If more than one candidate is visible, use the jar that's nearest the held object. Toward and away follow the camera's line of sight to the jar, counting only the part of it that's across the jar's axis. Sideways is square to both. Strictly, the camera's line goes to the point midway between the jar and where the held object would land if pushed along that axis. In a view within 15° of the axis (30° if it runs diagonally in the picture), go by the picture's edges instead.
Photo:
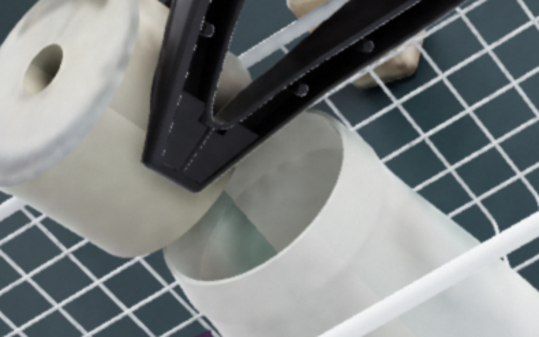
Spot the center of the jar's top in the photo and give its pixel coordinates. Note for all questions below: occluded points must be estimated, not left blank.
(252, 194)
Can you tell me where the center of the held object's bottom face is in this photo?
(168, 151)
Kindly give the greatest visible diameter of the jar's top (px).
225
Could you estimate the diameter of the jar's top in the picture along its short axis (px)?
126
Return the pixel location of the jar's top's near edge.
(299, 242)
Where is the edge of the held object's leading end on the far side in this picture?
(126, 106)
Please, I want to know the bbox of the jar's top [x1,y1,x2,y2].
[160, 106, 348, 285]
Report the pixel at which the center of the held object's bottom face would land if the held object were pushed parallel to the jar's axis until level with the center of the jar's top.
(184, 168)
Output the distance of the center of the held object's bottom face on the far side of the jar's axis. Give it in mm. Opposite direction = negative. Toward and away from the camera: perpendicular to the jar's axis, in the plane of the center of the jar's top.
24.9
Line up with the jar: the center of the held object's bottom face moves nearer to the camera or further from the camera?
nearer
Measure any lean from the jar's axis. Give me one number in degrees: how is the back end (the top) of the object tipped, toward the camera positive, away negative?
+2°
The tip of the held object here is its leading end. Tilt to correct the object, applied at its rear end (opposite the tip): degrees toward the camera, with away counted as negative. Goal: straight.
-2°
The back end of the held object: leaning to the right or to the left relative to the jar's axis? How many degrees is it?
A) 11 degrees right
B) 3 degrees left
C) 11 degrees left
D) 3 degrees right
C
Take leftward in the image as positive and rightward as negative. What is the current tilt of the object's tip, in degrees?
-11°
